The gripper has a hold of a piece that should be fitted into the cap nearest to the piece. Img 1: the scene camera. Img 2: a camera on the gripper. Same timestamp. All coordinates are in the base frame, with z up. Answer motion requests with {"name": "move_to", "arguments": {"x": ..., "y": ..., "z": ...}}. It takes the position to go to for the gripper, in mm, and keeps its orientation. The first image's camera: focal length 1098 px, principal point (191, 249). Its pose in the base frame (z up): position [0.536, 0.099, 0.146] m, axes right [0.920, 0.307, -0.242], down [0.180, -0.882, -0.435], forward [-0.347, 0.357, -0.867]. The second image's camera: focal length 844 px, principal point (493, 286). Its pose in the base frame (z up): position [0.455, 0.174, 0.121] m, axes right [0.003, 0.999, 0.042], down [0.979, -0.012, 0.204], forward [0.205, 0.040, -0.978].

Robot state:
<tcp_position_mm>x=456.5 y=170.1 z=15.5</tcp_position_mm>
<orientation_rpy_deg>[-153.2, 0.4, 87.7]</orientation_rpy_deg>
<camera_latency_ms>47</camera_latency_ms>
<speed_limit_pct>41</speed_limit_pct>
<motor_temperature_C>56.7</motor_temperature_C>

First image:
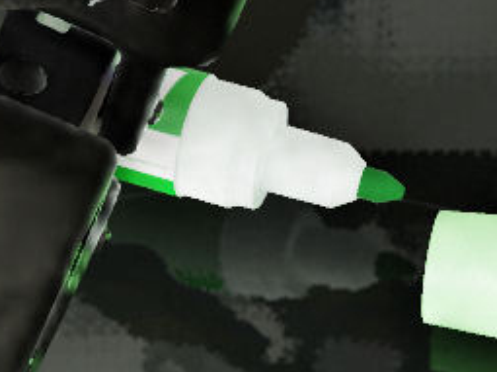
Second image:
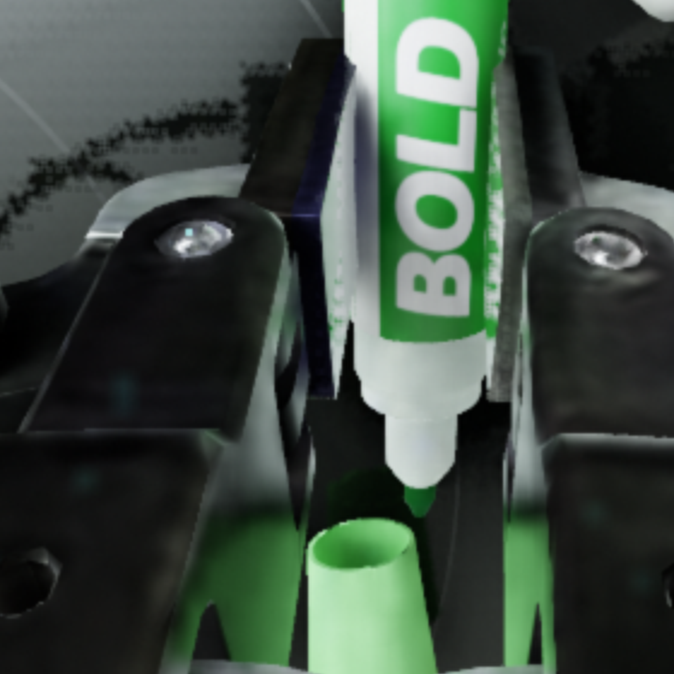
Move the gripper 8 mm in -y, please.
{"name": "move_to", "arguments": {"x": 456.5, "y": 162.1, "z": 15.5}}

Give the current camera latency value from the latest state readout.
47 ms

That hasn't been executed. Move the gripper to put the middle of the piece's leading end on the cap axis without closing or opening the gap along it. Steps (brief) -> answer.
Now at x=456.5 y=170.1 z=15.5
Move by x=0.4 y=-8.8 z=-3.1
x: 456.5 + 0.4 = 456.9
y: 170.1 - 8.8 = 161.3
z: 15.5 - 3.1 = 12.4
Final answer: {"name": "move_to", "arguments": {"x": 456.9, "y": 161.3, "z": 12.4}}
